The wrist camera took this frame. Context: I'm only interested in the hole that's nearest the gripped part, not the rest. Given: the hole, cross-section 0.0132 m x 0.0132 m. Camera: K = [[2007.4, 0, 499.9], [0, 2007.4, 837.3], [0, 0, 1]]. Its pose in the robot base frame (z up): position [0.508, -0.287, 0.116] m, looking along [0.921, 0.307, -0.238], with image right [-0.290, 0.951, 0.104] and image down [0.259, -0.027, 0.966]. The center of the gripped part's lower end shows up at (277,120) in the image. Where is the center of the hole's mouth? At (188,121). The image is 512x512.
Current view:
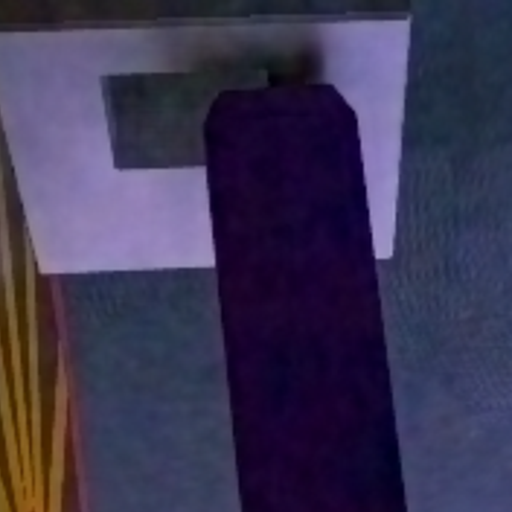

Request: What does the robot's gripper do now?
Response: Shift the gripped part 7.1 mm to the left and 3.9 mm further from the camera. Then slide it straight in.

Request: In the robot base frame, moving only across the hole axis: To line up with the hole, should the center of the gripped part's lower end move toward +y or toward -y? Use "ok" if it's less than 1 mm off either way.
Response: -y

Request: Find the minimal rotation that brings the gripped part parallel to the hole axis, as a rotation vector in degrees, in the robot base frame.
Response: [1, 2, 0]

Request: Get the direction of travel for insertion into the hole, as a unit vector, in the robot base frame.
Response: [0.00, 0.00, -1.00]
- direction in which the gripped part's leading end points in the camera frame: [-0.13, -0.96, 0.27]
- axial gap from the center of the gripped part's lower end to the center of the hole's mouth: 2.9 mm
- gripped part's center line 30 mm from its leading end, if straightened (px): (307,464)
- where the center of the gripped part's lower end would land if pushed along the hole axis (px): (274,88)
